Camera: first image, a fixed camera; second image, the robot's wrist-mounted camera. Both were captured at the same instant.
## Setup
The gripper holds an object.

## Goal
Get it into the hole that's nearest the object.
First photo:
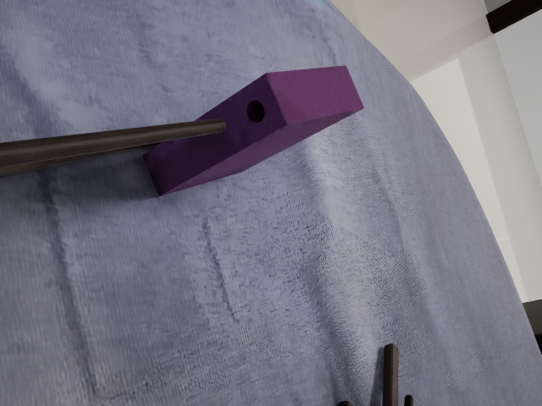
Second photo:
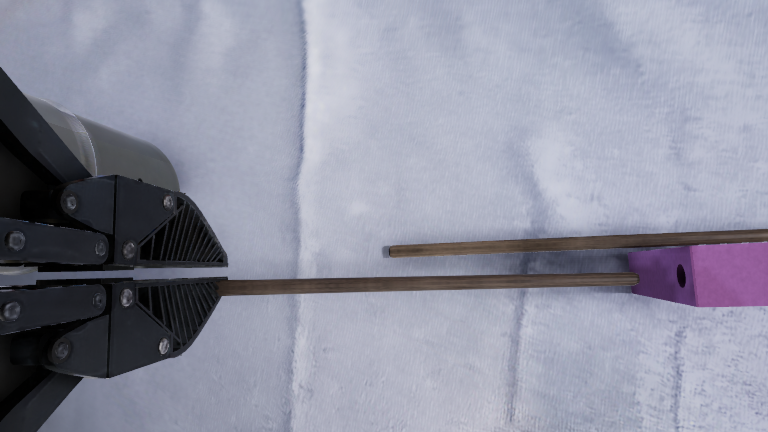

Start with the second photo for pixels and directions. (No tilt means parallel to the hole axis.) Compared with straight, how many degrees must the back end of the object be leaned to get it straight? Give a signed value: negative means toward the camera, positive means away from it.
+4.2°
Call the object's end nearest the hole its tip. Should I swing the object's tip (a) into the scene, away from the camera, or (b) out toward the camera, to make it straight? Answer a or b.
b
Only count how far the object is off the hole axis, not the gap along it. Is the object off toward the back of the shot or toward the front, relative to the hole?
Toward the back
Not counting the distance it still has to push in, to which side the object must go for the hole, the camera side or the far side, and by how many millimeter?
To the camera side, 6.4 mm.
